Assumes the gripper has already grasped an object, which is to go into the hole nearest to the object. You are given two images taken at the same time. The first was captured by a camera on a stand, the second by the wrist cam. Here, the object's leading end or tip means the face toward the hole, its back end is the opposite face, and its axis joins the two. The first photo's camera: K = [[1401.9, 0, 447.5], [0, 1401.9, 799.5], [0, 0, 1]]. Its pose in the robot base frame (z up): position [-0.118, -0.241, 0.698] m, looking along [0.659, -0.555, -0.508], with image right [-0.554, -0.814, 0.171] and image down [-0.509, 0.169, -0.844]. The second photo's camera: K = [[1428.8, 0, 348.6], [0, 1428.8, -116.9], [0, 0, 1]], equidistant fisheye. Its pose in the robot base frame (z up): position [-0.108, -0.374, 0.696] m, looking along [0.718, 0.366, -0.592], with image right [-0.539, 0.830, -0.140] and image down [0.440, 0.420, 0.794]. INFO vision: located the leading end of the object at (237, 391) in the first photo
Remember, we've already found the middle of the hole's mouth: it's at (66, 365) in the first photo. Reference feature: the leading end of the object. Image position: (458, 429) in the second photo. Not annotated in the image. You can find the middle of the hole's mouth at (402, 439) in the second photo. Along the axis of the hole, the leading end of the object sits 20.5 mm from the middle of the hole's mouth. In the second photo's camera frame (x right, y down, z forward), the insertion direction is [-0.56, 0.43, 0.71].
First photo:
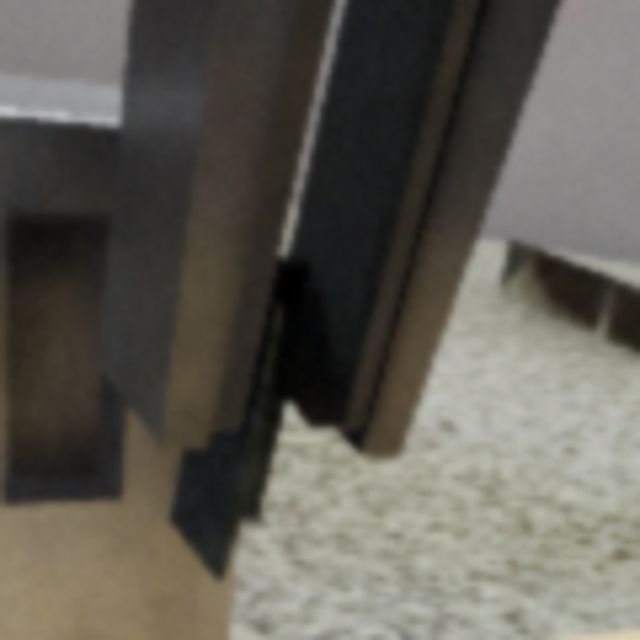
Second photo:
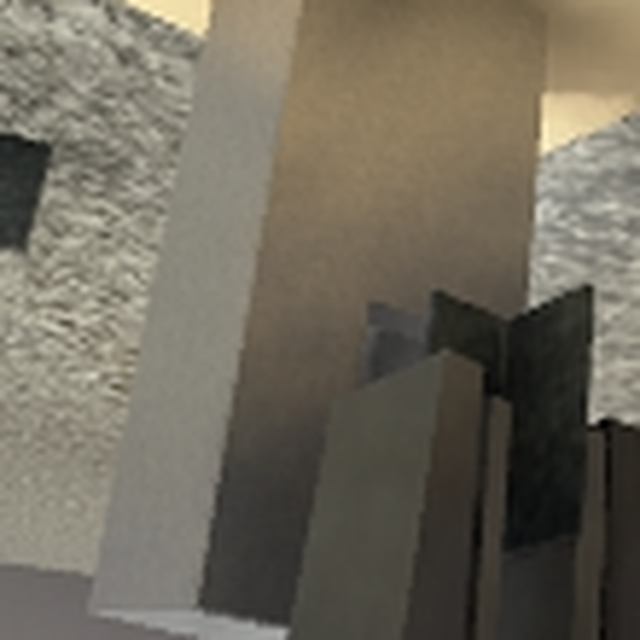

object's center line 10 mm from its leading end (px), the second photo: (534, 399)
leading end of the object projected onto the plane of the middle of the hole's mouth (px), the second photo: (332, 457)
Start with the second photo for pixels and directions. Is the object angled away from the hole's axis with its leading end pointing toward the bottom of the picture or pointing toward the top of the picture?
down
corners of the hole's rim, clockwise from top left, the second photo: (369, 298), (464, 331), (436, 581), (333, 558)
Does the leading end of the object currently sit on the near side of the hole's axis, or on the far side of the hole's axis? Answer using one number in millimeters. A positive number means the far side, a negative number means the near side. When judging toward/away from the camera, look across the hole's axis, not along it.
-9
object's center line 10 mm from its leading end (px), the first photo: (285, 441)
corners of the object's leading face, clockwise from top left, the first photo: (217, 246), (315, 260), (255, 516), (165, 514)
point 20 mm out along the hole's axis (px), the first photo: (146, 434)
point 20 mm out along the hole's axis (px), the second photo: (528, 410)
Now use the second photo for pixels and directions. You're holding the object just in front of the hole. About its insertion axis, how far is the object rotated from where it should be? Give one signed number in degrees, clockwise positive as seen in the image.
+4°
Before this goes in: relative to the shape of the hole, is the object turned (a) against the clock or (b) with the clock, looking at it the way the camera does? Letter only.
b
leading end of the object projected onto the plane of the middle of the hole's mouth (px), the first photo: (148, 326)
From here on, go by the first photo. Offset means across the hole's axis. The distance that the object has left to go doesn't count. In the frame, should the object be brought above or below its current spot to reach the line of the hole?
Below
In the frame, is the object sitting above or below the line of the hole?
Above
